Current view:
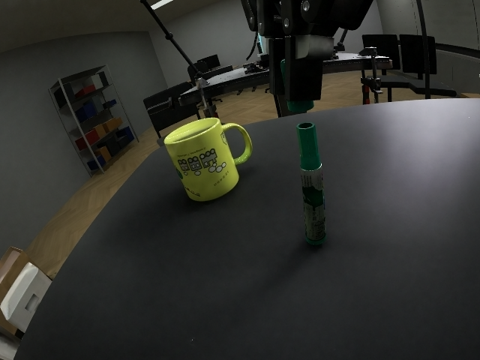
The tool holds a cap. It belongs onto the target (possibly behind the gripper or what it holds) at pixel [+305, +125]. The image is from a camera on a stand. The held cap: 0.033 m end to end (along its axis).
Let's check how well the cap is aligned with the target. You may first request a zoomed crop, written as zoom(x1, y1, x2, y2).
zoom(270, 50, 370, 150)
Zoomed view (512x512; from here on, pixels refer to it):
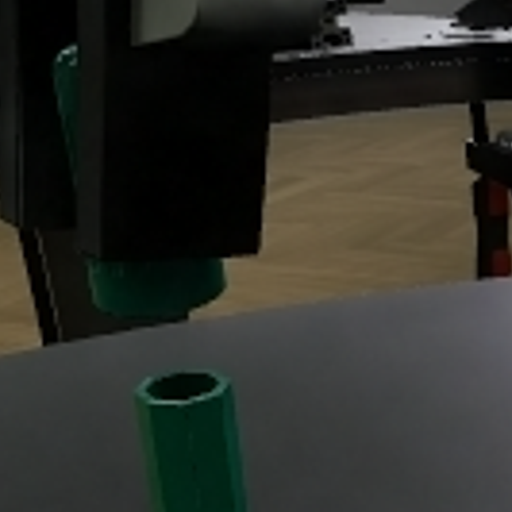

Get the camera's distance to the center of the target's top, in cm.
14.6 cm

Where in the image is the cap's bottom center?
(159, 292)

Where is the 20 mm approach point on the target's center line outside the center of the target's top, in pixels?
(157, 238)

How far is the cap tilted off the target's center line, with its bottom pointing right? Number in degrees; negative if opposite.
0

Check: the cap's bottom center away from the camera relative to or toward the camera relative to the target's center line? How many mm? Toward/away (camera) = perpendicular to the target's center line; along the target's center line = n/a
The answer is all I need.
away, 1.4 mm

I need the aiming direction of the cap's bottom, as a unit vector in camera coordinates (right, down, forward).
[0.29, 0.75, 0.59]

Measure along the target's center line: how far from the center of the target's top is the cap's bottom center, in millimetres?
12.7 mm

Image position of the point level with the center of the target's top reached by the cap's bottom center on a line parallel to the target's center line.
(174, 383)

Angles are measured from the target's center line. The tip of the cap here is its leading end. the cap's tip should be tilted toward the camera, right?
yes

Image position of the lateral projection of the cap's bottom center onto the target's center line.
(167, 294)

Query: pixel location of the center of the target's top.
(182, 386)
